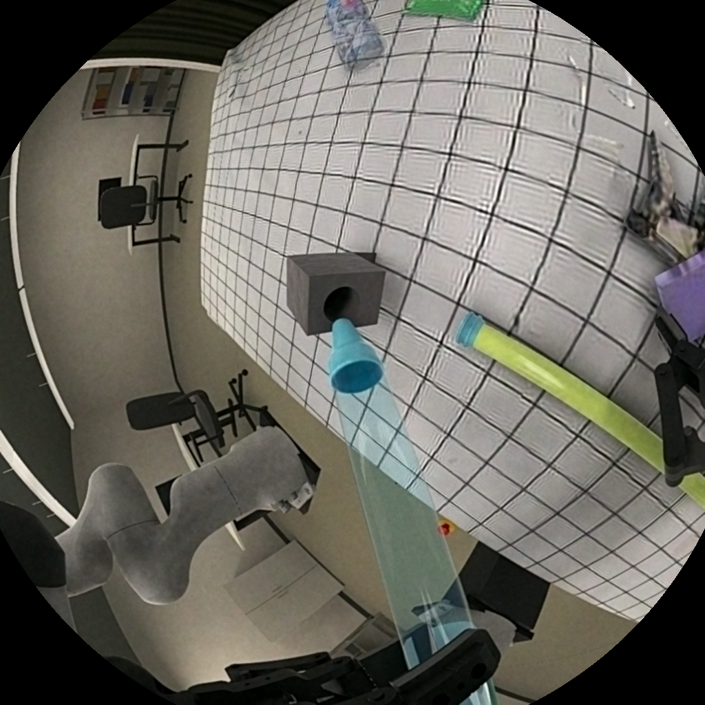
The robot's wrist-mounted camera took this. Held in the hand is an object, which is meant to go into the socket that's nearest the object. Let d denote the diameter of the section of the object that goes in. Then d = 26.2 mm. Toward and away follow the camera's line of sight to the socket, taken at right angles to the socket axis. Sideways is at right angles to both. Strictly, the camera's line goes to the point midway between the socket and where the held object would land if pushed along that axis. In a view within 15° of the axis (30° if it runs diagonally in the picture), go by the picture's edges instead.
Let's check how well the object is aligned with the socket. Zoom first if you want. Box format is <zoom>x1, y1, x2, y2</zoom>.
<zoom>300, 220, 500, 420</zoom>
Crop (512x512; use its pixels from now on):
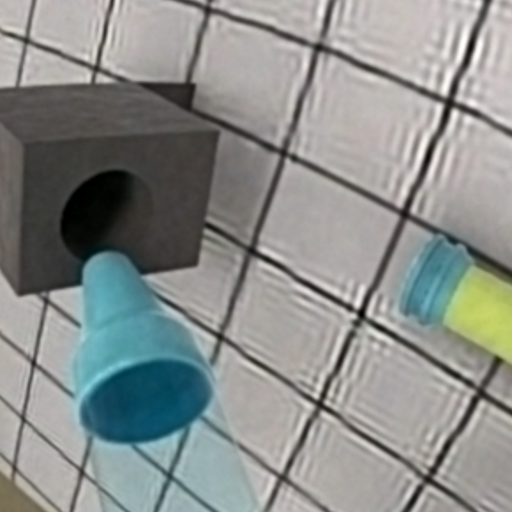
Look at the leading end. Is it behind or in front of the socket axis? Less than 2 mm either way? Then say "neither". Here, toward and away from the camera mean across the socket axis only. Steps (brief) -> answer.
Leading end at [106, 267], socket at [107, 217]
Gap along the axis ≈ 8.6 mm
Pushed straight in, it lands at [92, 253]
Its miss has a component of 14.7 px away from the viewer
Scale that way ≈ 2.98 px/mm
Offset = 14.7 / 2.98 = 4.9 mm
So: behind
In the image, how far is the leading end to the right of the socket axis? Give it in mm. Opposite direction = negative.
-9.5
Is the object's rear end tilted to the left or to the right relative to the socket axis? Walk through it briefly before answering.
Leading end at [106, 267]
50 mm back along its center line: [153, 420]
If it were straight, that would be at [208, 379]
The difference has a component of 68.4 px to the left
At about 4.72 px/mm, that's 68.4 / 4.72 = 14.5 mm
Its rear end leans asin(14.5 / 50) = 17° that way, so its leading end points to the right
So: left
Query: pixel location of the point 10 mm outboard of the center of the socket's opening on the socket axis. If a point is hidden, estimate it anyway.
[124, 233]
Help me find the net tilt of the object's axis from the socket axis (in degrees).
17 degrees
